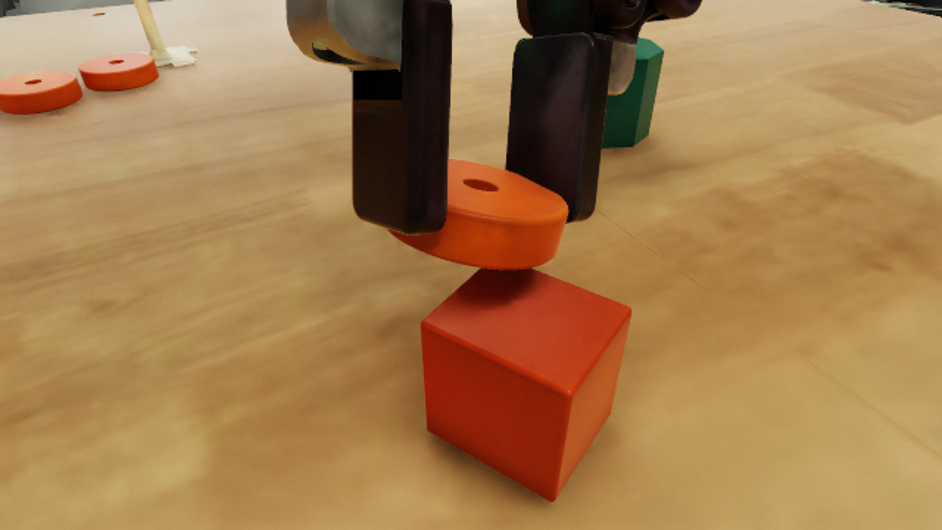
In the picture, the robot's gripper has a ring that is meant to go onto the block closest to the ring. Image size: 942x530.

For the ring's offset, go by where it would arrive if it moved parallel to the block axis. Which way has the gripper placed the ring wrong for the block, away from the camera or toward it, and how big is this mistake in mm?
Away from the camera, 14.1 mm.
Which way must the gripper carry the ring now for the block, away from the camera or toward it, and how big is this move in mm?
Toward the camera, 14.1 mm.
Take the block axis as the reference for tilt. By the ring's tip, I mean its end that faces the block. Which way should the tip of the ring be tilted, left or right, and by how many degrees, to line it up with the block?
Right, 11 degrees
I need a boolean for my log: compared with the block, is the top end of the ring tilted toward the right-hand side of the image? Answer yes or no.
yes
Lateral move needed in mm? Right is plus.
12.3 mm
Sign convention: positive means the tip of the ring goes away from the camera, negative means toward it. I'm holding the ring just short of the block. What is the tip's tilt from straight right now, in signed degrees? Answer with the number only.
-13
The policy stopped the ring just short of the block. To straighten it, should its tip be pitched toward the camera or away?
Its tip should be pitched away from the camera.
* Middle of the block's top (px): (527, 312)
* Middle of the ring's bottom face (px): (468, 231)
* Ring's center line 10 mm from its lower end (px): (478, 184)
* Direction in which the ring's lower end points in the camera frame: [-0.20, 0.90, 0.40]
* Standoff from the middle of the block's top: 9.5 mm
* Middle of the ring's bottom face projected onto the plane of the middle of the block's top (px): (468, 268)
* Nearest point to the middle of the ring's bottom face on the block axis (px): (530, 274)
